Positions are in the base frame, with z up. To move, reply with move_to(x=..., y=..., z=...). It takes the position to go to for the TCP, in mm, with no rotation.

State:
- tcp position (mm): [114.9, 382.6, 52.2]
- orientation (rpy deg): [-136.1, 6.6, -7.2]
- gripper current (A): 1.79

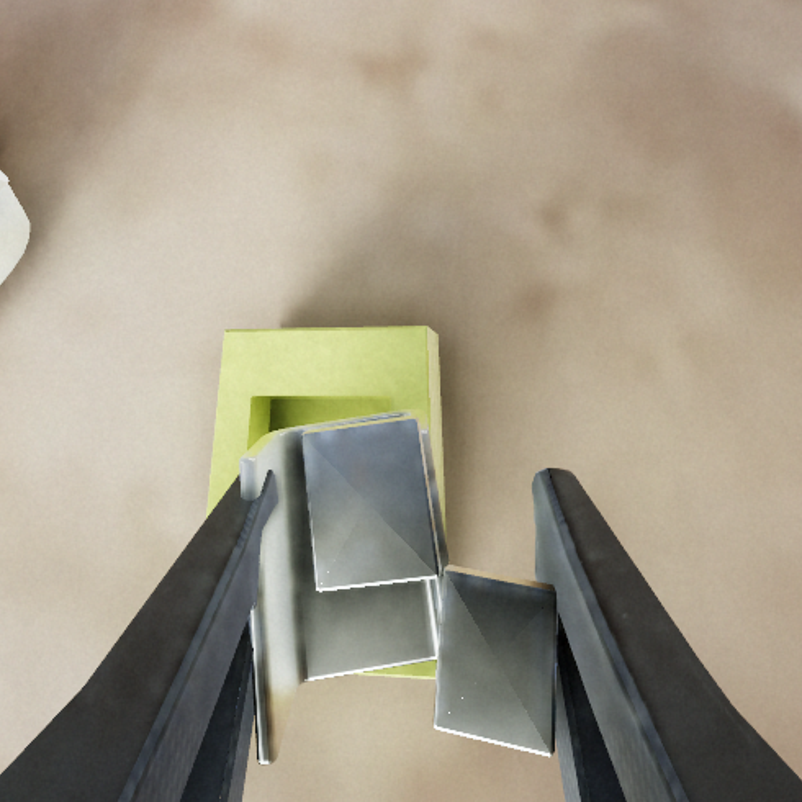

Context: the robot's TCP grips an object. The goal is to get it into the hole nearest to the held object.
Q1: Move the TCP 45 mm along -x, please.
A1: move_to(x=69.9, y=382.6, z=52.2)
